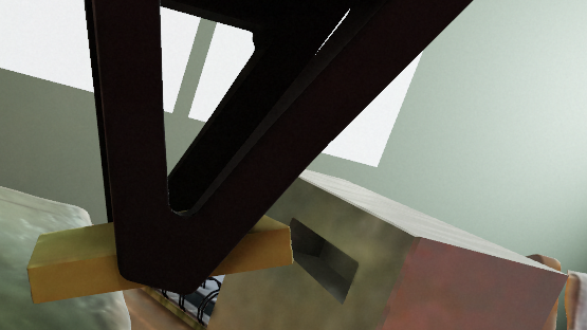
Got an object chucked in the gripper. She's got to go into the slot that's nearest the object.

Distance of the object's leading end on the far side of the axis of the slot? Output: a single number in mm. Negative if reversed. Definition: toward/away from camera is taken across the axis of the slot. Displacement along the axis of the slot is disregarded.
-0.2
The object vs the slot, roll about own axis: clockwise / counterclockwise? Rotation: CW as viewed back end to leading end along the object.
counterclockwise
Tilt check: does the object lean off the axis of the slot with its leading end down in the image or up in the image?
up
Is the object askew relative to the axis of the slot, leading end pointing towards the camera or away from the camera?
towards
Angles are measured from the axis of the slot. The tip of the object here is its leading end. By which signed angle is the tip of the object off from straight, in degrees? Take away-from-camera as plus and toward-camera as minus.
-2°
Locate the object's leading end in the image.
[263, 227]
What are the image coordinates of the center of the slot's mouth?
[314, 254]
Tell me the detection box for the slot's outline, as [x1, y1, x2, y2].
[281, 215, 359, 305]
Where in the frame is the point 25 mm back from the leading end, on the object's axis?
[150, 245]
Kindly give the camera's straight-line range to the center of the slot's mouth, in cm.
14.2 cm
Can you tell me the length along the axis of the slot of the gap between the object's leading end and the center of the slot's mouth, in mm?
12.6
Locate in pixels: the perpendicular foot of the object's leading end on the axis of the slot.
[259, 240]
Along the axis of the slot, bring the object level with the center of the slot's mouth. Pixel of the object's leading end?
[318, 242]
